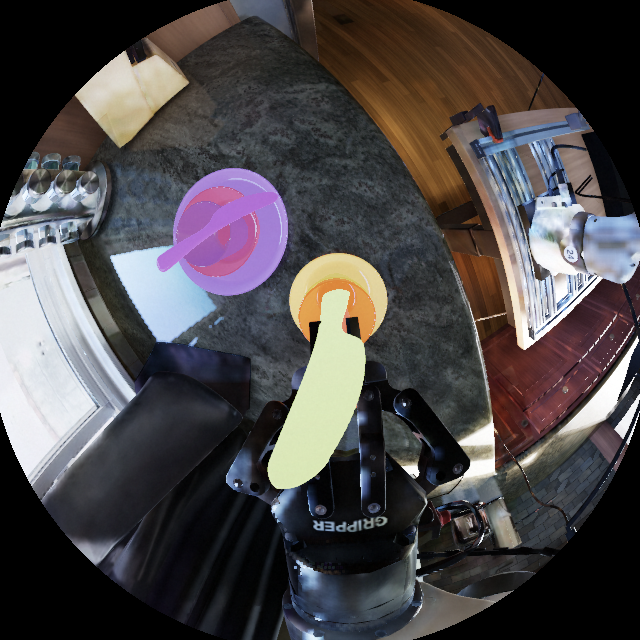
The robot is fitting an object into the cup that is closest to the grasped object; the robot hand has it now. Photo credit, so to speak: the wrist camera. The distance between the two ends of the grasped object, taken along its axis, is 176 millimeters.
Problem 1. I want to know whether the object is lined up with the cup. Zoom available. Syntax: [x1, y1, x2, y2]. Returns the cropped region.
[250, 130, 470, 350]
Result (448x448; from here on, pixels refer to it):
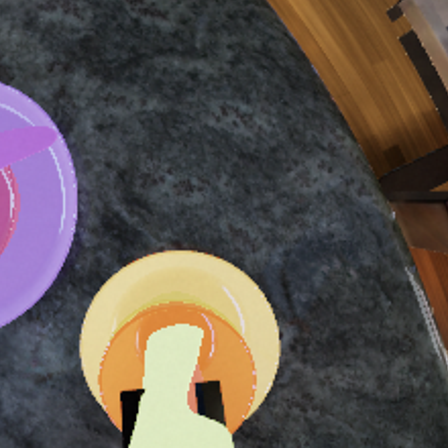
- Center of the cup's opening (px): (177, 384)
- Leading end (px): (177, 328)
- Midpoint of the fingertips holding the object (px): (173, 397)
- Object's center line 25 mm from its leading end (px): (174, 342)
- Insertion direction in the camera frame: [0.05, -0.35, 0.94]
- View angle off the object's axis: 13°
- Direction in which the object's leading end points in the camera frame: [0.11, -0.34, 0.93]
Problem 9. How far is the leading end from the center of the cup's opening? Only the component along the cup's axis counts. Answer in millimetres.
Unclear from this far: about 6 to 30 mm. A closer look would settle it.
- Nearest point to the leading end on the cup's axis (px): (178, 393)
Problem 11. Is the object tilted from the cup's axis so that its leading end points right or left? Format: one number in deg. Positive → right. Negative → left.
+3
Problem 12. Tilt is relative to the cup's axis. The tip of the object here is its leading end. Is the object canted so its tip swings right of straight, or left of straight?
Right
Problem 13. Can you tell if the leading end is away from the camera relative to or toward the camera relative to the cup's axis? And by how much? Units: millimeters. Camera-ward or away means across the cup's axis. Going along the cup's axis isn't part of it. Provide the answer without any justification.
Toward, 30 mm
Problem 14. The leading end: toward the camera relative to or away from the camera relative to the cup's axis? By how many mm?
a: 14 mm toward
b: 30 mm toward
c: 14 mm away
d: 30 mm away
b
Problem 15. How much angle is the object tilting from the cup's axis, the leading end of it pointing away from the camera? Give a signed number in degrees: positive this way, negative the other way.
0
